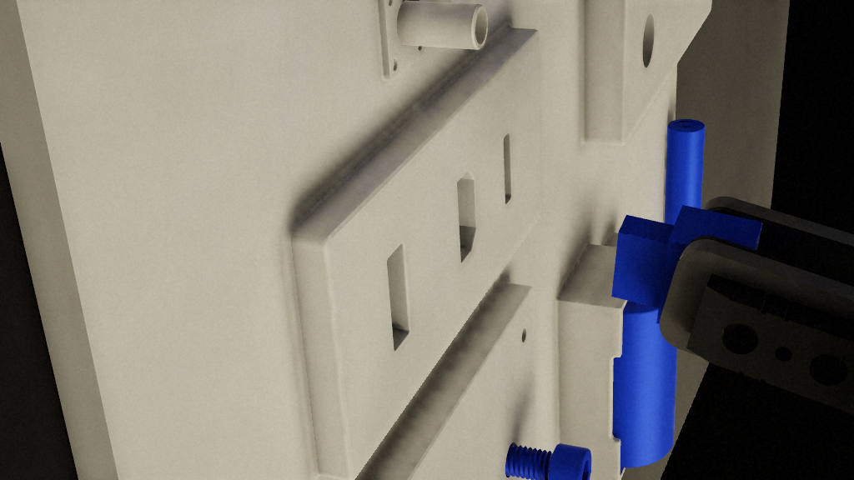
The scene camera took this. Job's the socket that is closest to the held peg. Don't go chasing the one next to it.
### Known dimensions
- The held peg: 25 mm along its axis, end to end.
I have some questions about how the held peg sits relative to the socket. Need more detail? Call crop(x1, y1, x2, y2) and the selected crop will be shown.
crop(430, 40, 800, 410)
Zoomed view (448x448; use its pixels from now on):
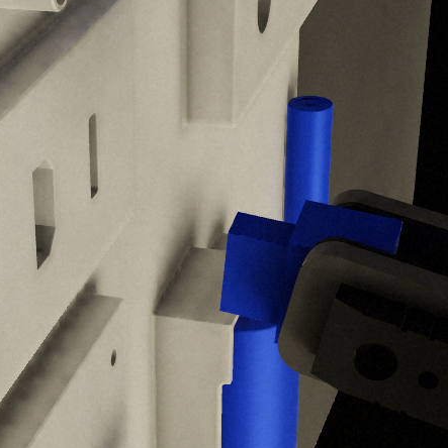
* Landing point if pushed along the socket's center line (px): [37, 234]
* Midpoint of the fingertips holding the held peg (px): [352, 286]
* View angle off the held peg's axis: 81°
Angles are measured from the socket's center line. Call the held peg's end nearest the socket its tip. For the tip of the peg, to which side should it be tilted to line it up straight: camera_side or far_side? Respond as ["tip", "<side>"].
["tip", "far_side"]
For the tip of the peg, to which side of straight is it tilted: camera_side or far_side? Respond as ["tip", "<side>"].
["tip", "camera_side"]
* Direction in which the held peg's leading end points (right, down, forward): [-0.93, -0.22, 0.30]
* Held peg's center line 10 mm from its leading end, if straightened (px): [290, 265]
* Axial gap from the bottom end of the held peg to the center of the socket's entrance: 34.0 mm
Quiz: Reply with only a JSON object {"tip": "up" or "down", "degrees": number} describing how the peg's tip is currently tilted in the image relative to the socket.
{"tip": "up", "degrees": 6}
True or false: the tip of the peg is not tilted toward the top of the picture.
False
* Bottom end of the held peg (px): [230, 258]
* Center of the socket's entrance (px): [45, 210]
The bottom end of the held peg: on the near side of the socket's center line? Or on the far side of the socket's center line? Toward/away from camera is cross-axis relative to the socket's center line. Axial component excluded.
Near side
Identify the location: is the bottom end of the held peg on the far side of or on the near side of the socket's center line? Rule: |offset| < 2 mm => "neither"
Near side
